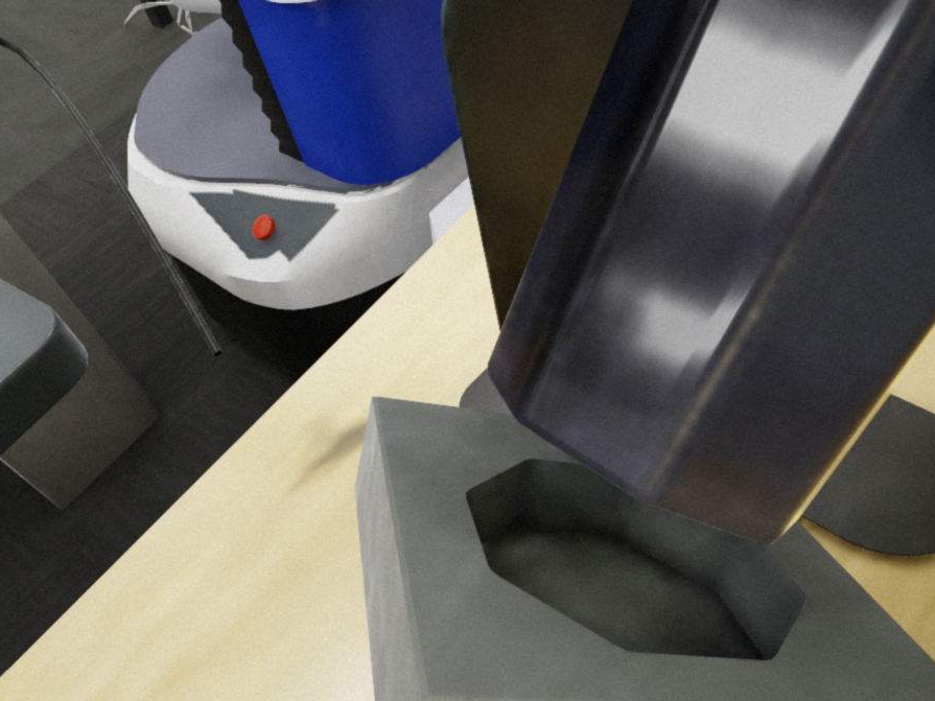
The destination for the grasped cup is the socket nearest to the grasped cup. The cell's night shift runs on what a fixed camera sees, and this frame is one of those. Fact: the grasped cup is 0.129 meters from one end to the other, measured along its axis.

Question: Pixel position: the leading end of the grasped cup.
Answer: (635, 448)
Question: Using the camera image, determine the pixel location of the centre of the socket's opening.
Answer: (631, 543)
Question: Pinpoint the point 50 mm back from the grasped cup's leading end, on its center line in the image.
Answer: (794, 160)
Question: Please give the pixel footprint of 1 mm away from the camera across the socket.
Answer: 2.8
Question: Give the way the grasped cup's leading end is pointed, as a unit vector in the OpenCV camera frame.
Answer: [-0.41, 0.87, 0.27]
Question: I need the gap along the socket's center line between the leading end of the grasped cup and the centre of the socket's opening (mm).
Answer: 16.2 mm
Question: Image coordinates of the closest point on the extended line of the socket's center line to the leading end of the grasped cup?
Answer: (661, 460)
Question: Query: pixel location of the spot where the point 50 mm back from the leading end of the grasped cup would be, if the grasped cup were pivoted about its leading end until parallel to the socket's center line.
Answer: (739, 138)
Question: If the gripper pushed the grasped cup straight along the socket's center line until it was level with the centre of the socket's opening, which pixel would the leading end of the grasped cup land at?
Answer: (607, 531)
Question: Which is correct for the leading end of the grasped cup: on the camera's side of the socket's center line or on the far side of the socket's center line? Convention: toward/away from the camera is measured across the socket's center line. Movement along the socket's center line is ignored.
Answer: far side
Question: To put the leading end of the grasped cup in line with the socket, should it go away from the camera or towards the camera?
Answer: towards
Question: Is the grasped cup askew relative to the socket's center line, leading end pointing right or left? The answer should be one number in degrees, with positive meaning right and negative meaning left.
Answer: -10
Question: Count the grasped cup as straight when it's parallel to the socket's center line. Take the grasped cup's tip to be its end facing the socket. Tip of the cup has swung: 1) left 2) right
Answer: 1
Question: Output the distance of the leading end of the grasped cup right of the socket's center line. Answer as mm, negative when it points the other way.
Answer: -4.5
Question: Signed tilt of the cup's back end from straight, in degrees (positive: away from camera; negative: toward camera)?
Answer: +9°
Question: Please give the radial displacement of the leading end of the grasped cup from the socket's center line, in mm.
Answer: 4.6 mm
